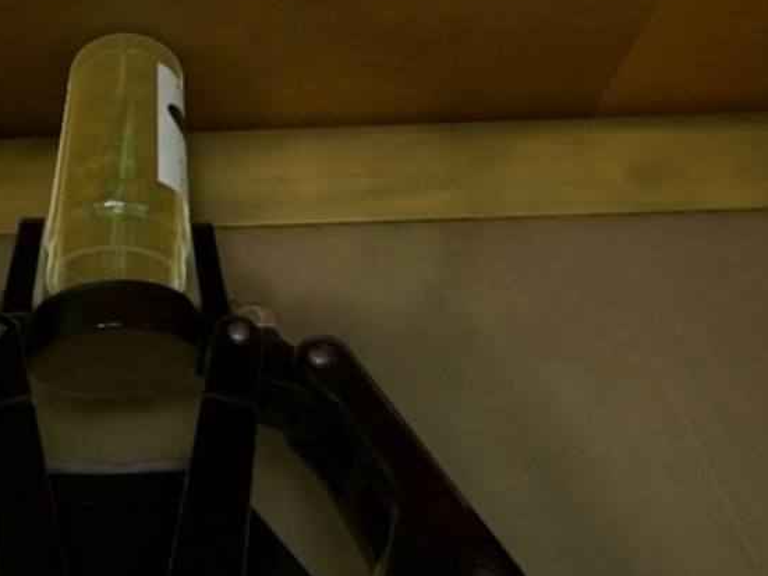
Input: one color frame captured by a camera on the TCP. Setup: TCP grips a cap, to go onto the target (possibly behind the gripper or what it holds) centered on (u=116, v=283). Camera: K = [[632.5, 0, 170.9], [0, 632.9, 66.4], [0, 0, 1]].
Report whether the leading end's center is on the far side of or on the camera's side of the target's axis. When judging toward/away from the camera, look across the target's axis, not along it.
far side
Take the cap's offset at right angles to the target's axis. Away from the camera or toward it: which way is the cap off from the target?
away
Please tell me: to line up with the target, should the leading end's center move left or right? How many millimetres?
left, 0.1 mm
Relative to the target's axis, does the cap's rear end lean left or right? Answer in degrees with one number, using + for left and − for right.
-4
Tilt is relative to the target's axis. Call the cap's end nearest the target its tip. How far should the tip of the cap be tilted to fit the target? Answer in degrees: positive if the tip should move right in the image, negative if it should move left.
+4°
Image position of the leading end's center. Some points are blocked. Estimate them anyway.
(114, 319)
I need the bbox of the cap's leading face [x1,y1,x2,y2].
[31, 278, 196, 354]
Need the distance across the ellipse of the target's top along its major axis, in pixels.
140 px
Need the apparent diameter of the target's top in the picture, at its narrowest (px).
72 px
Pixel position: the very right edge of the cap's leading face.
(195, 316)
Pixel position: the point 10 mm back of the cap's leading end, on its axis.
(115, 357)
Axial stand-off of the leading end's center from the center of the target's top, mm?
9.2 mm
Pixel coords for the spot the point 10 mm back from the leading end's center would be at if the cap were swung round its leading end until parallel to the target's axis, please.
(112, 357)
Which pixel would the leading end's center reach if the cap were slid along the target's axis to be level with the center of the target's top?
(116, 288)
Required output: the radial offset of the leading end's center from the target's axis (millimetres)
2.2 mm
